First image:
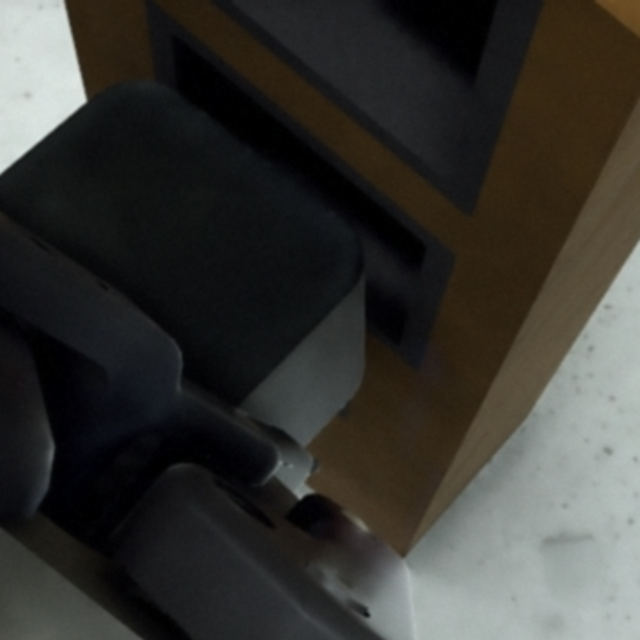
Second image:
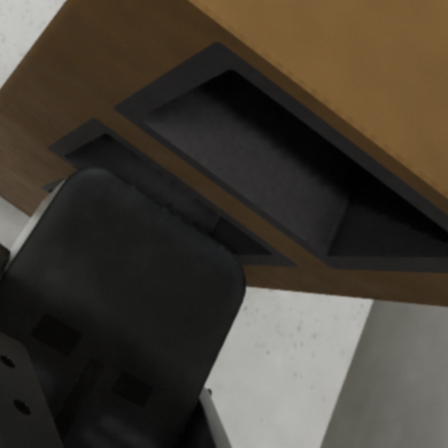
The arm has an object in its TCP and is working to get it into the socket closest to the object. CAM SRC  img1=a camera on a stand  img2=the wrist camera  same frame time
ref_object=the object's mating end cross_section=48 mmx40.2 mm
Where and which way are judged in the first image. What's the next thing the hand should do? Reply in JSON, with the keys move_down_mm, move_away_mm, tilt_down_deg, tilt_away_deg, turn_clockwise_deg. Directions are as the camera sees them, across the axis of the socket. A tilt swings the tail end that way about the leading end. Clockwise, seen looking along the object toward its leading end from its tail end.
{"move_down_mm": 0.2, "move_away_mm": 0.4, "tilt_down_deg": 0, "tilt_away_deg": 0, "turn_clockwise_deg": 5}
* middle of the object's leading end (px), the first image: [272, 222]
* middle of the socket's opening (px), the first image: [294, 202]
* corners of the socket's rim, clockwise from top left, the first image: [171, 30], [428, 245], [399, 347], [185, 167]
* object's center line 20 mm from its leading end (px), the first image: [181, 307]
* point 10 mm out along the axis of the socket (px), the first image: [251, 244]
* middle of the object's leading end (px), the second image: [149, 218]
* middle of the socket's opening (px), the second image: [159, 200]
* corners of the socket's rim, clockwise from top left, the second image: [62, 155], [106, 132], [275, 255], [200, 254]
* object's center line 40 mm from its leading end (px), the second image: [60, 376]
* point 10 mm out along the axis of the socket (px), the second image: [139, 235]
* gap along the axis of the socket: 5 mm
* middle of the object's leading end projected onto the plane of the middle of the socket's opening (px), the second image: [159, 200]
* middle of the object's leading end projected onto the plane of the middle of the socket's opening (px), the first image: [294, 200]
